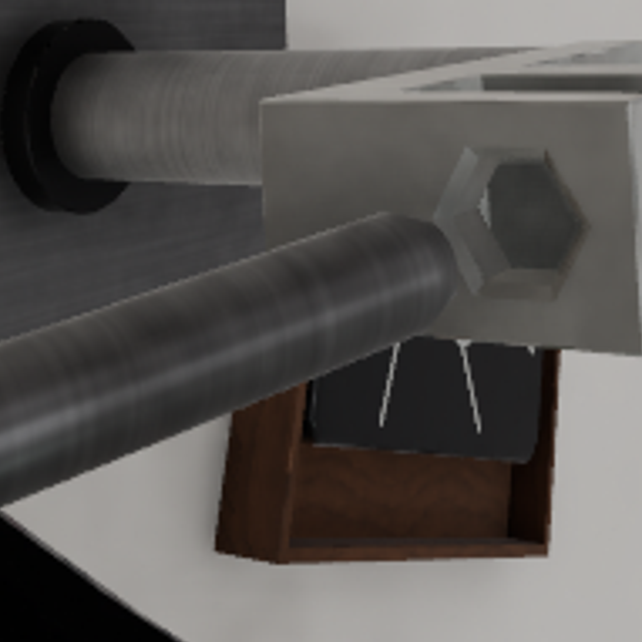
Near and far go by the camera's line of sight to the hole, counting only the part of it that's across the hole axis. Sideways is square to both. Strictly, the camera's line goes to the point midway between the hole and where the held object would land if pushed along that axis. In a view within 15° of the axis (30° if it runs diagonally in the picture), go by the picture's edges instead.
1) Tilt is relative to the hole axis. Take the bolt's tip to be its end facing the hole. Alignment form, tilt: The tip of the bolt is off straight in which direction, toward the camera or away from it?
The tip is off straight by 23° toward the camera.
